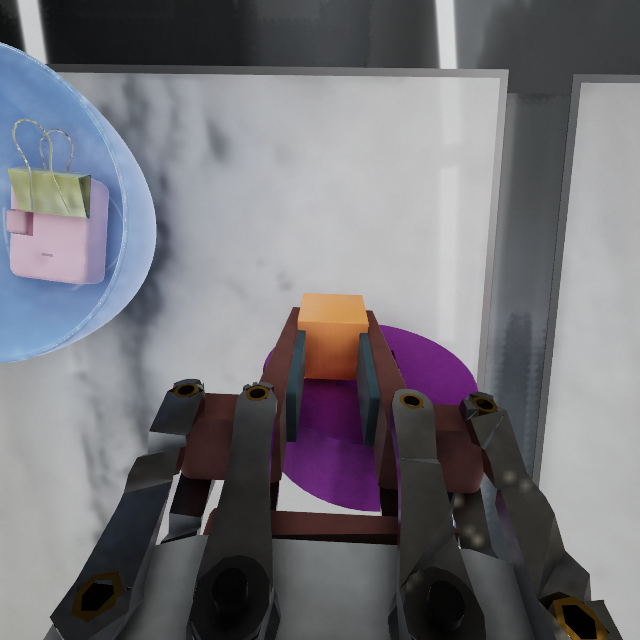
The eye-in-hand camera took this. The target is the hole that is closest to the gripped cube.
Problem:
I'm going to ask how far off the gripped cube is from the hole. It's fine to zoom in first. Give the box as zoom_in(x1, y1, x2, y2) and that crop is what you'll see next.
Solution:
zoom_in(180, 190, 470, 480)
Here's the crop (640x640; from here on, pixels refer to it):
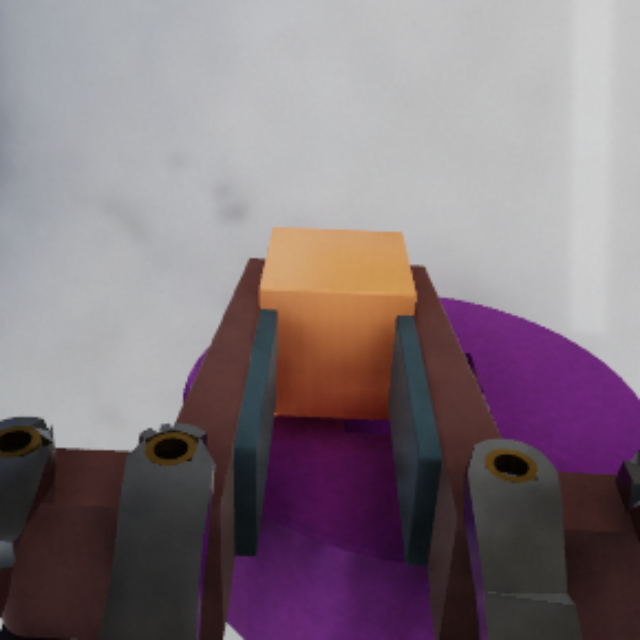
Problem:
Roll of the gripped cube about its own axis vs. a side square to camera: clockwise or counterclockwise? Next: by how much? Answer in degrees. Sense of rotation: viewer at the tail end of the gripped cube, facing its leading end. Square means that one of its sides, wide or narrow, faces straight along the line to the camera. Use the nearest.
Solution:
Counterclockwise, 1°
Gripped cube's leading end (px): (331, 376)
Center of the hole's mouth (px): (413, 389)
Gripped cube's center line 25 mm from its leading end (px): (337, 267)
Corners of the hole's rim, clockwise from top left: (340, 348), (470, 353), (500, 438), (344, 432)
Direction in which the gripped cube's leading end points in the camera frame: [-0.03, 0.90, 0.44]
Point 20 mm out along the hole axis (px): (422, 304)
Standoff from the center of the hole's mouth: 2.1 mm
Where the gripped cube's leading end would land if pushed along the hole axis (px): (331, 385)
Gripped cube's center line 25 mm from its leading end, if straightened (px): (337, 266)
